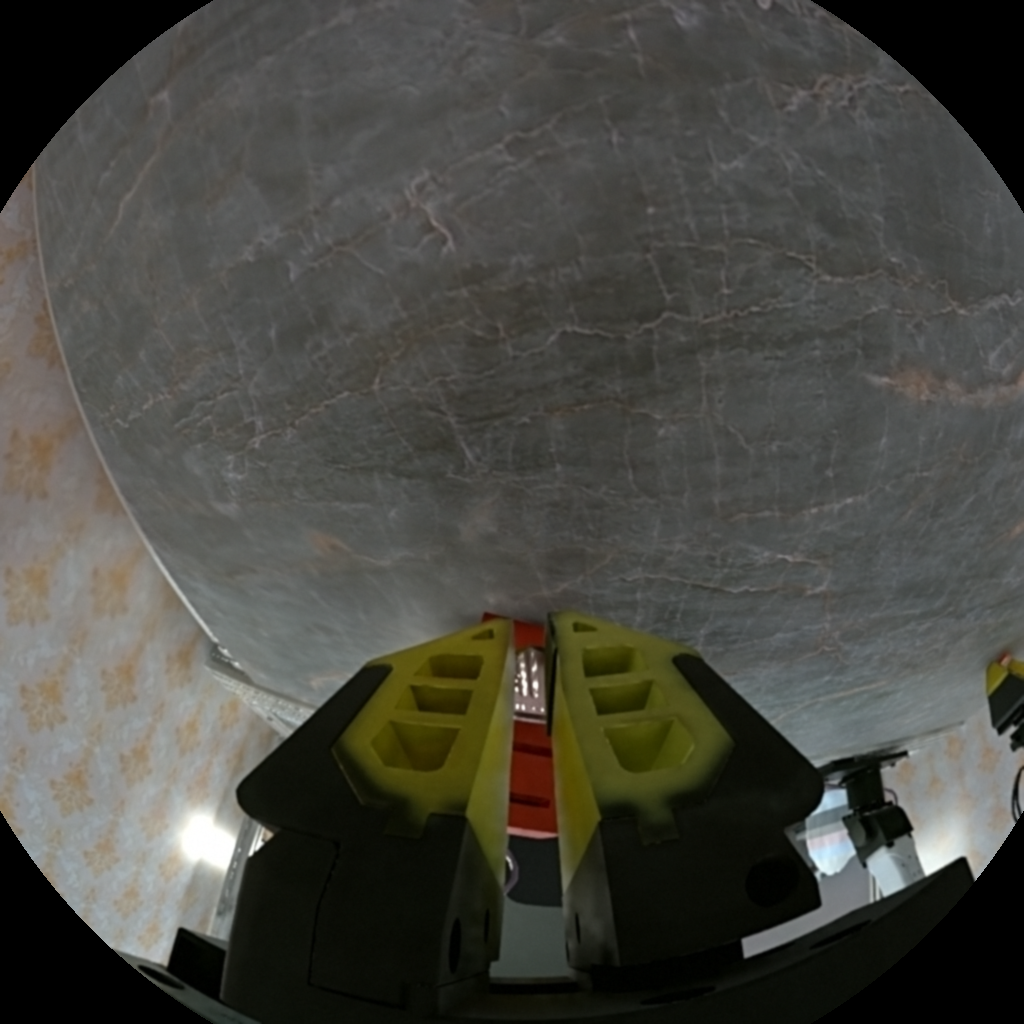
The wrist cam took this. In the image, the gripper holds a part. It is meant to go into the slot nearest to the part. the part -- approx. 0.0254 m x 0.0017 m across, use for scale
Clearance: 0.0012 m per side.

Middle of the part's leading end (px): (534, 719)
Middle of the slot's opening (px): (523, 747)
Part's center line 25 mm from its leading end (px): (532, 691)
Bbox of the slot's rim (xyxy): [487, 735, 557, 758]
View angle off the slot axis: 19 degrees
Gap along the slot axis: 0.0247 m
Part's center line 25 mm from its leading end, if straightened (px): (555, 694)
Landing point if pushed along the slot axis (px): (518, 738)
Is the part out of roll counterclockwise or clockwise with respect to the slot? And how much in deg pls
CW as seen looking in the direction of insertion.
1 degree clockwise
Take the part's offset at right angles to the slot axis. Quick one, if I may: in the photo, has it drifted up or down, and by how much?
Up, 4.0 mm
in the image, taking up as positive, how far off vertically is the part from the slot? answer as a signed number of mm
+4.0 mm
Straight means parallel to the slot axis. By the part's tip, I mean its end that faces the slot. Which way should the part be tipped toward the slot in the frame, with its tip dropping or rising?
rising
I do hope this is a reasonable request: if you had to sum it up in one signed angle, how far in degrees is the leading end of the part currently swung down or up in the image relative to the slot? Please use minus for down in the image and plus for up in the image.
-2°
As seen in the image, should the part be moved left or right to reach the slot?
Right
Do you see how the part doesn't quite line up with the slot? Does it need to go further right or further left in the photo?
It needs to go further right.
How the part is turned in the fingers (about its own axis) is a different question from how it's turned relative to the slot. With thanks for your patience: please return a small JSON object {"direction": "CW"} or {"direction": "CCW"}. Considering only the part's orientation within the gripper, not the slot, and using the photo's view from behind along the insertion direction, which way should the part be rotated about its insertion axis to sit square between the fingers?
{"direction": "CCW"}
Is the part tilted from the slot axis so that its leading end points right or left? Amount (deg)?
15 degrees right
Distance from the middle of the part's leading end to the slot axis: 0.0044 m
